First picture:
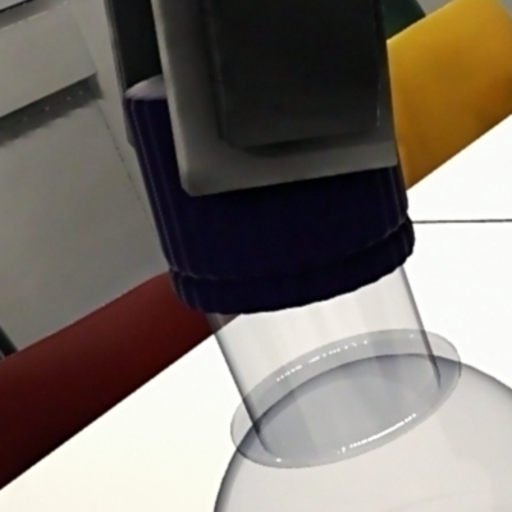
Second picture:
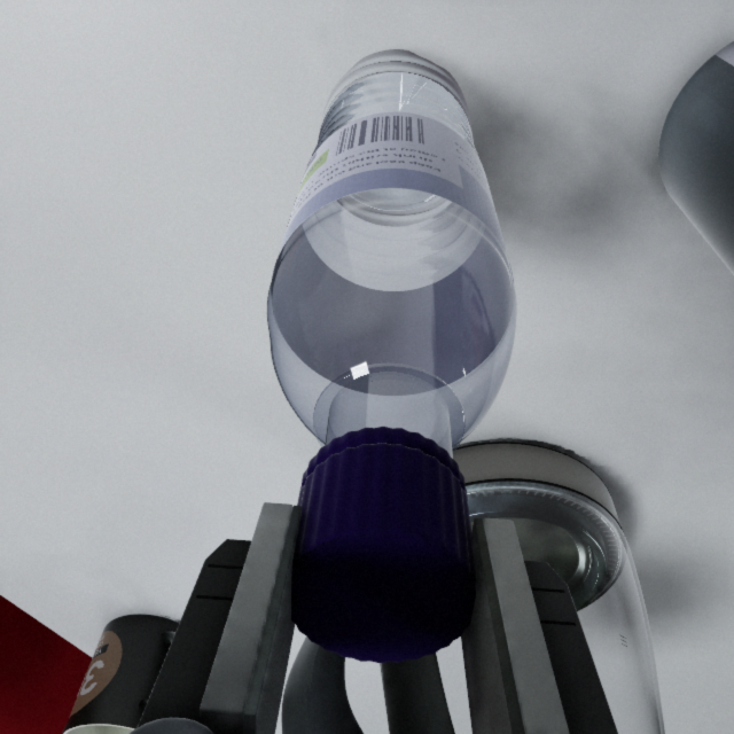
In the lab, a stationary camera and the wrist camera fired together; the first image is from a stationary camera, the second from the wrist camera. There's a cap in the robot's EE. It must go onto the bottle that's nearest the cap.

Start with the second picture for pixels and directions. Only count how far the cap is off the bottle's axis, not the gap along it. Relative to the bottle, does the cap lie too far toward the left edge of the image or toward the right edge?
It lies too far toward the left edge.

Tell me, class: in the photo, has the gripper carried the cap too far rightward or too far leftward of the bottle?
It has carried it too far leftward.

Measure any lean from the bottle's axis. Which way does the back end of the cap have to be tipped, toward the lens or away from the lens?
Away from the lens

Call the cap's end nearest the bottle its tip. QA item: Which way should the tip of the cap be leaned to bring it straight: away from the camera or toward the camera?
The tip should be leaned 7° toward the camera.

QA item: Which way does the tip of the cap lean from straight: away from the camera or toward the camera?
The tip leans 7° away from the camera.
